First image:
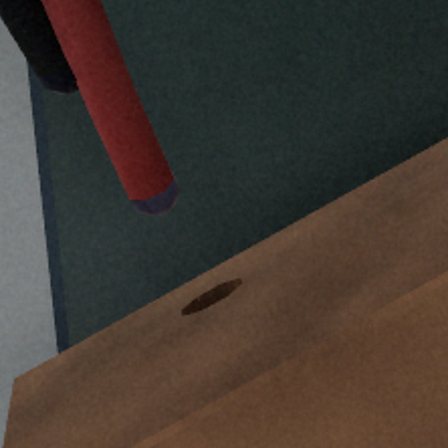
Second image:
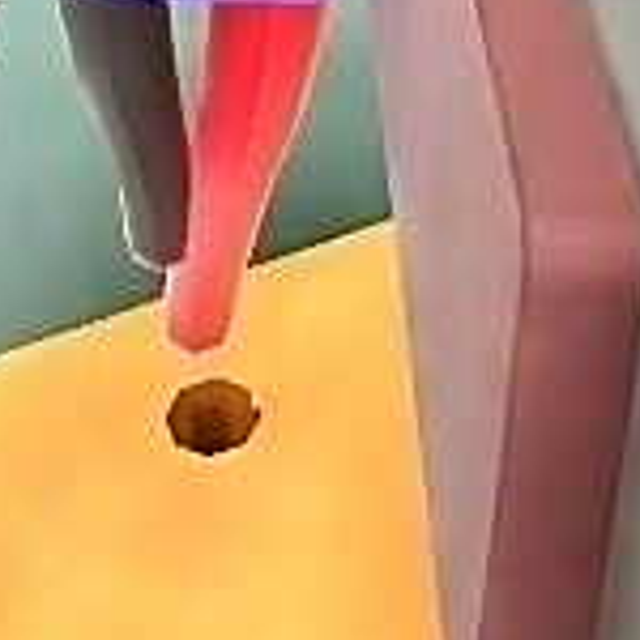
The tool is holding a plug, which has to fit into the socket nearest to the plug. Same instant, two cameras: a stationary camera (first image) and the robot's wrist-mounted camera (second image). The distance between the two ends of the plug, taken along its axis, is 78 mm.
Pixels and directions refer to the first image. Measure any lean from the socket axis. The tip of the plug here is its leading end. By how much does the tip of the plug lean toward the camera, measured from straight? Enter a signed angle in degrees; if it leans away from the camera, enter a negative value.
-19°
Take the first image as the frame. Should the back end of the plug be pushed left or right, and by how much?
Left, 3°
